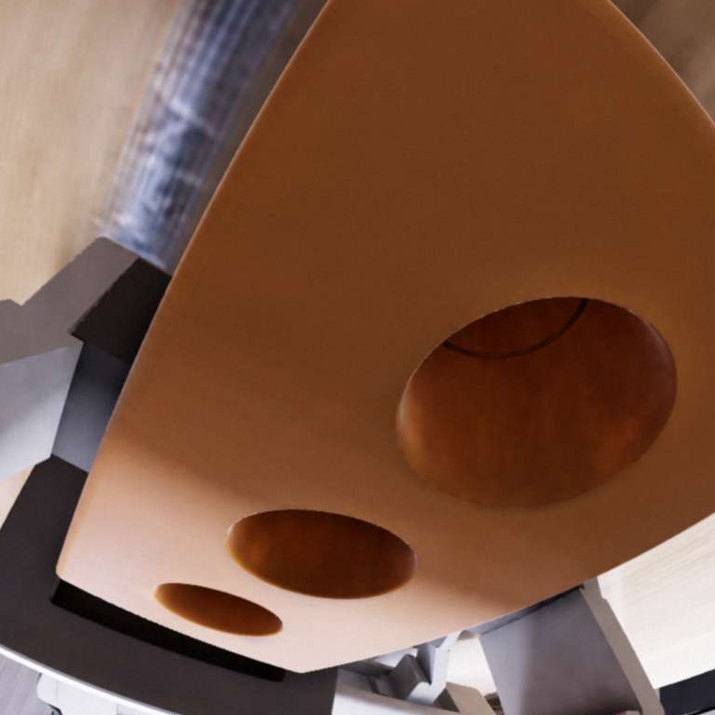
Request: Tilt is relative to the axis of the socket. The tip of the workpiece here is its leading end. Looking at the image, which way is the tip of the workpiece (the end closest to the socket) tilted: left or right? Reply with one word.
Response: left

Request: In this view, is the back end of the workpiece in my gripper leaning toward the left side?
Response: No

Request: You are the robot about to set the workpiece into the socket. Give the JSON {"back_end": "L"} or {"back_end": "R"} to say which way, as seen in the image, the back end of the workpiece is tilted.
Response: {"back_end": "R"}
